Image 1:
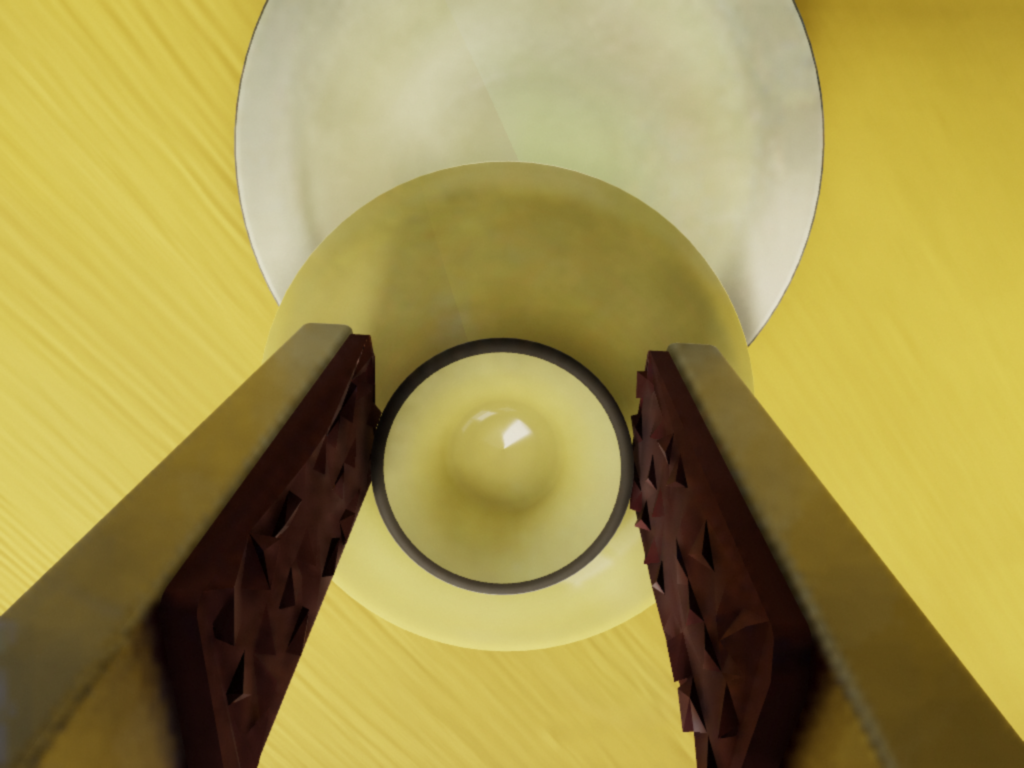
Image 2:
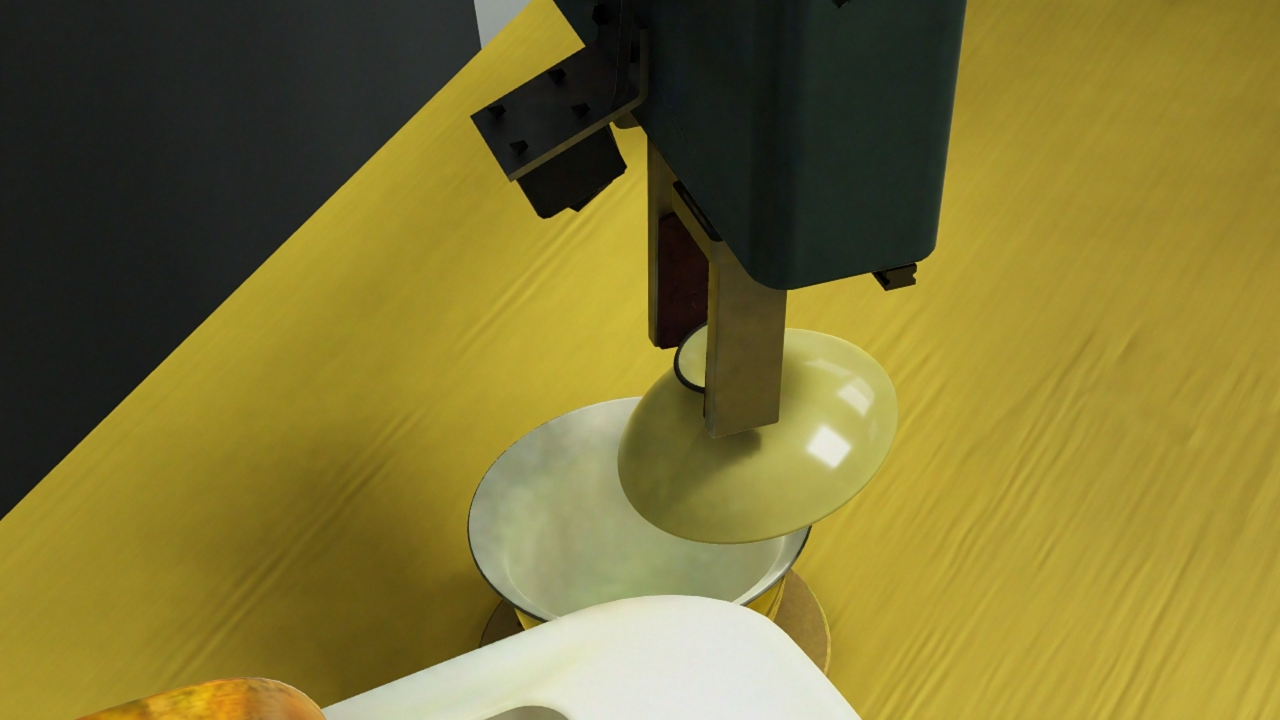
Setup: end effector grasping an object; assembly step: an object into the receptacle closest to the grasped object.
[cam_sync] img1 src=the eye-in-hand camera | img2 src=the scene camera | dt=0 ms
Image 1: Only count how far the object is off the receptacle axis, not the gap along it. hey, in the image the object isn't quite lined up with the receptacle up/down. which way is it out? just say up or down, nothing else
down
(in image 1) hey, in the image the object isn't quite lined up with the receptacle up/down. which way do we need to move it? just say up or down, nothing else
up
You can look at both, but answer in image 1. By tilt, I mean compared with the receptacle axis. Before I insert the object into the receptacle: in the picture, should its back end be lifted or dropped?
Dropped
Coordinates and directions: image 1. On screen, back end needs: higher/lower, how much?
Lower, 11.4°
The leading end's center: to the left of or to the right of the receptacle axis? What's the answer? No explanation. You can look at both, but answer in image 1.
Left
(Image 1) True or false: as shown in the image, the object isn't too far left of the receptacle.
False
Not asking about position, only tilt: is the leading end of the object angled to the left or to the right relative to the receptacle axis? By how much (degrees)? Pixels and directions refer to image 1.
Left, 1.1 degrees
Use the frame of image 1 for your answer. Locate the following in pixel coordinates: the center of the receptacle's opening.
(525, 185)
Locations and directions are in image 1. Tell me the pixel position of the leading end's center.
(506, 416)
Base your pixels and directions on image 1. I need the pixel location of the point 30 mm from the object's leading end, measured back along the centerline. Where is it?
(502, 468)
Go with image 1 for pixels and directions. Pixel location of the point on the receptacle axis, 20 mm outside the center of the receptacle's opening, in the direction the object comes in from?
(525, 191)
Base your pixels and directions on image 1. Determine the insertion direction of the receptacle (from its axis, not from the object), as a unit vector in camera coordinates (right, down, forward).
[0.02, -0.33, 0.95]
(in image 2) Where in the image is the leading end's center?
(757, 436)
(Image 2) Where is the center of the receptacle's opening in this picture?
(640, 509)
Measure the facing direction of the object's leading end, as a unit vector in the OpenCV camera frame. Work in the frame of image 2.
[0.28, 0.70, 0.66]
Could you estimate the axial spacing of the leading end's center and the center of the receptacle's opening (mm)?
13 mm
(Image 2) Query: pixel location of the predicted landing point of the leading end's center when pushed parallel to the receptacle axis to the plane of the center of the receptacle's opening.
(760, 472)
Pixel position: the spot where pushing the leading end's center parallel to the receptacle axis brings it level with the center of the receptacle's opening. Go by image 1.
(508, 388)
